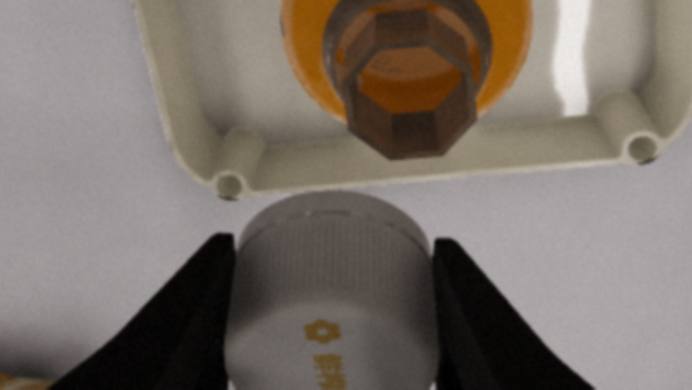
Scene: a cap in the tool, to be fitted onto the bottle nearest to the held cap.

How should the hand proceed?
Swing the cap's tail end 3° left and 13° closer to the camera, pivoting on its leading end. Move the cap 12 mm right and 16 mm closer to the camera. Then push it straight on.
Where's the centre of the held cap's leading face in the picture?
(333, 258)
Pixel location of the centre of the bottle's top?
(409, 101)
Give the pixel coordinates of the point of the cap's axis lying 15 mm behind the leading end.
(331, 345)
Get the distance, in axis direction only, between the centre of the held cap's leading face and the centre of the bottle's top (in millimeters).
24 mm
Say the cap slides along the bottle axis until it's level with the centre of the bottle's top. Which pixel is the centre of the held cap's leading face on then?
(342, 174)
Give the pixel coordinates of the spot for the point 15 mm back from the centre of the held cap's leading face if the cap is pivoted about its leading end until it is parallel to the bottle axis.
(325, 329)
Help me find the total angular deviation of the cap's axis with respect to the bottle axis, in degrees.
13°
